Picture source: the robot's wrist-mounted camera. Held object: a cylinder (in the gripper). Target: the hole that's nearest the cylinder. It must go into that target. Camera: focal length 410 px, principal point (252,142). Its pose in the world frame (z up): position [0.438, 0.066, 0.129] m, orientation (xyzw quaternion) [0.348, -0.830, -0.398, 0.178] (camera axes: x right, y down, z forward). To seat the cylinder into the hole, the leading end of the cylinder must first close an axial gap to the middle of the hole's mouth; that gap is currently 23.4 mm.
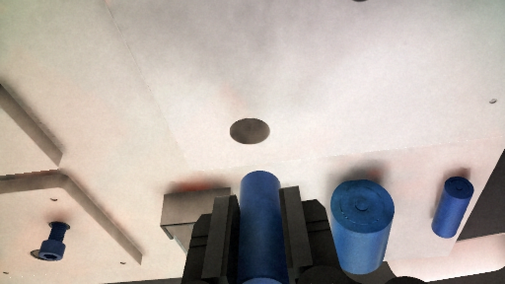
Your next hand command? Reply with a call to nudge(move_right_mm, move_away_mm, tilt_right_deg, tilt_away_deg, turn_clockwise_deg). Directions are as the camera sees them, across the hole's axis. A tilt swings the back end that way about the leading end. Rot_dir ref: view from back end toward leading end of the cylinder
nudge(-3.7, -5.0, 1, 19, 0)

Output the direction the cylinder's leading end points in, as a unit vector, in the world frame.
[-0.25, 0.21, -0.95]

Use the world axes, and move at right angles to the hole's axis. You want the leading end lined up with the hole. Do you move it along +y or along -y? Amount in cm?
0.1 cm -y

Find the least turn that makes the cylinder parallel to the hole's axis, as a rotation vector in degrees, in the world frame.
[-12, -15, 0]

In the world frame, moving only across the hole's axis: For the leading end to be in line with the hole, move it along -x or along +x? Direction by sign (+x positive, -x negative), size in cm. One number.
0.6

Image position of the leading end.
(260,186)

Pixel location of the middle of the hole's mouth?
(249,131)

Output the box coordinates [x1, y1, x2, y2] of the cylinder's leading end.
[240, 169, 280, 201]

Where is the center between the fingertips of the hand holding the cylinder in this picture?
(261,225)

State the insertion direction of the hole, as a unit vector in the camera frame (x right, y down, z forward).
[-0.02, -0.78, 0.62]

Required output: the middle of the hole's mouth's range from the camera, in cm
17.0 cm

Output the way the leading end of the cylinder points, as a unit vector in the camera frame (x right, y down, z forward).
[0.01, -0.54, 0.84]

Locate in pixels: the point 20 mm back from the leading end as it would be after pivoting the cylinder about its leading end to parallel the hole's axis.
(262,233)

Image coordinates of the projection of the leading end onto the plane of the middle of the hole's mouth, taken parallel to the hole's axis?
(258,139)

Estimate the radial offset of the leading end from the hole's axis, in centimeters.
0.6
